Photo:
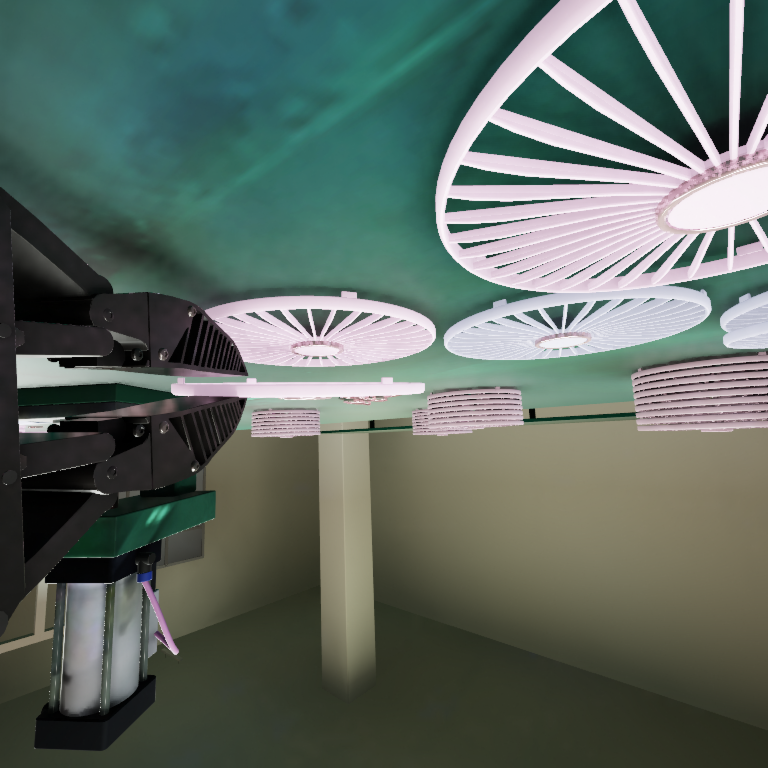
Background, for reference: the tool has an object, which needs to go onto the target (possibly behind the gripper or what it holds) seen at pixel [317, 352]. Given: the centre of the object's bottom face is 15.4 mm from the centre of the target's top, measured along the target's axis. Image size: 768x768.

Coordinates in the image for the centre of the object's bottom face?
(305, 378)
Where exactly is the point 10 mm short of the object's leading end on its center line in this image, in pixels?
(305, 394)
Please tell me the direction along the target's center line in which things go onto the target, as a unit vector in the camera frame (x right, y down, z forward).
[-0.04, -0.99, 0.13]
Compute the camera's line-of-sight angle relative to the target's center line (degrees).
78 deg
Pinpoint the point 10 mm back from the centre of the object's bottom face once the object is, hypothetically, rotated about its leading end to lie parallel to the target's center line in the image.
(305, 394)
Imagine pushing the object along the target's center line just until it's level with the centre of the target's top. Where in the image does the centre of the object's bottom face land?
(305, 352)
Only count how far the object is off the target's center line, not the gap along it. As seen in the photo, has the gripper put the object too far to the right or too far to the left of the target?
It has put it too far to the left.
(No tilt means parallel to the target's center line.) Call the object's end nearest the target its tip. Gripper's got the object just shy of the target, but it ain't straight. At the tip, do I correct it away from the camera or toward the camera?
Away
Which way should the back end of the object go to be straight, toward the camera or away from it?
Toward the camera, by 8°.
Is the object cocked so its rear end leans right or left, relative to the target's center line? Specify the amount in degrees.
Left, 1 deg
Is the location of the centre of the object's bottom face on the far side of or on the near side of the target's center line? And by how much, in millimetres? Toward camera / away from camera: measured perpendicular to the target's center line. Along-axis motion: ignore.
Hard to tell from this view: somewhere between 6.0 mm to the near side and 7.0 mm to the far side. A closer look or another angle would help.
